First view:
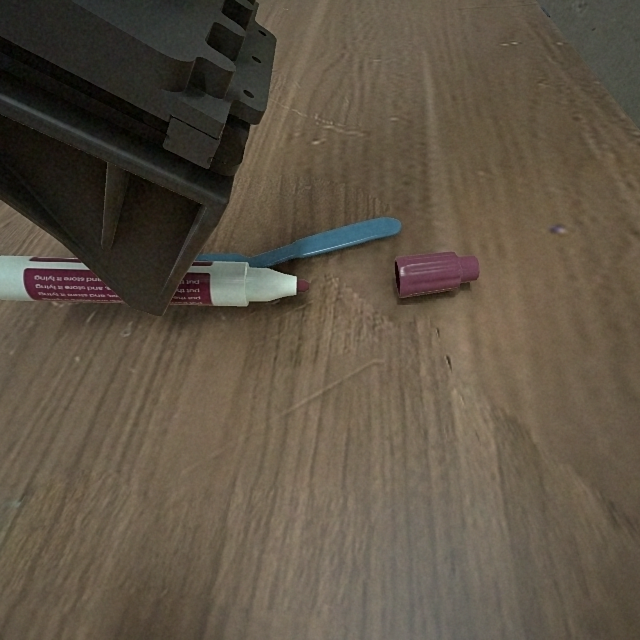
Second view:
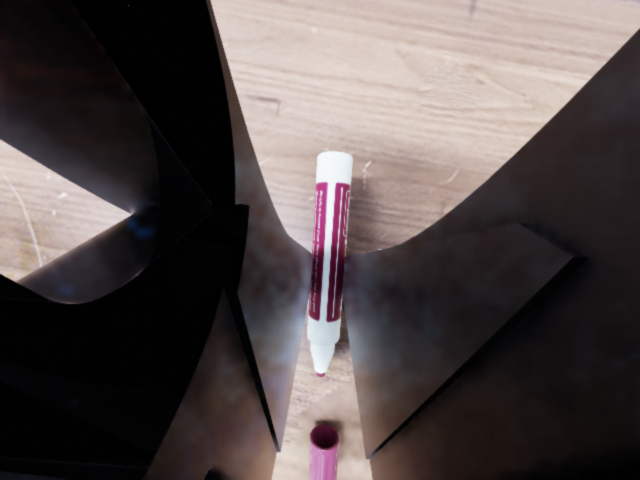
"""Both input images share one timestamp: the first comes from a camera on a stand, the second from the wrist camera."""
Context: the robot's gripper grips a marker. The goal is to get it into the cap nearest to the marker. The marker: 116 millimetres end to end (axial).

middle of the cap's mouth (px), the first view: (397, 277)
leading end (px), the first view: (308, 286)
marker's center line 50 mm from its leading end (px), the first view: (180, 282)
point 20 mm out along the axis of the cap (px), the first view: (348, 283)
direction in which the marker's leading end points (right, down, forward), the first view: [1.00, 0.02, 0.07]
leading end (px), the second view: (320, 376)
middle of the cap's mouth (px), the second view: (324, 436)
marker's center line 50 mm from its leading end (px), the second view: (326, 289)
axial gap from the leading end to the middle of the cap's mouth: 35.7 mm
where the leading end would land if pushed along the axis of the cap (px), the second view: (316, 446)
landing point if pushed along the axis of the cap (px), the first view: (399, 274)

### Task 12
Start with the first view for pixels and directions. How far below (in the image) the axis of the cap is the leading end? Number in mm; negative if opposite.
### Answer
-1.2

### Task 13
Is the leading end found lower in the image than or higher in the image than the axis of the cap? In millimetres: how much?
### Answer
higher, 1.2 mm

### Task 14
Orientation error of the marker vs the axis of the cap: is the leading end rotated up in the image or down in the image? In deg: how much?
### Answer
down, 9°

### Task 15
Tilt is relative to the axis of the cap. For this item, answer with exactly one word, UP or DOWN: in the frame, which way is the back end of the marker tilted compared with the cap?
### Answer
UP

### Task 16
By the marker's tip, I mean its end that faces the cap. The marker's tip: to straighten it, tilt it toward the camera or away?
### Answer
Toward, by 9°.

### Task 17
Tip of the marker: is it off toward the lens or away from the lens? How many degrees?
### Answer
Away from the lens, 9°

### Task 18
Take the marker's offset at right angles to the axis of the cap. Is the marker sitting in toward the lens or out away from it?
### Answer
in

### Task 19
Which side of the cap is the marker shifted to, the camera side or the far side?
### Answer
The camera side, 7.7 mm.
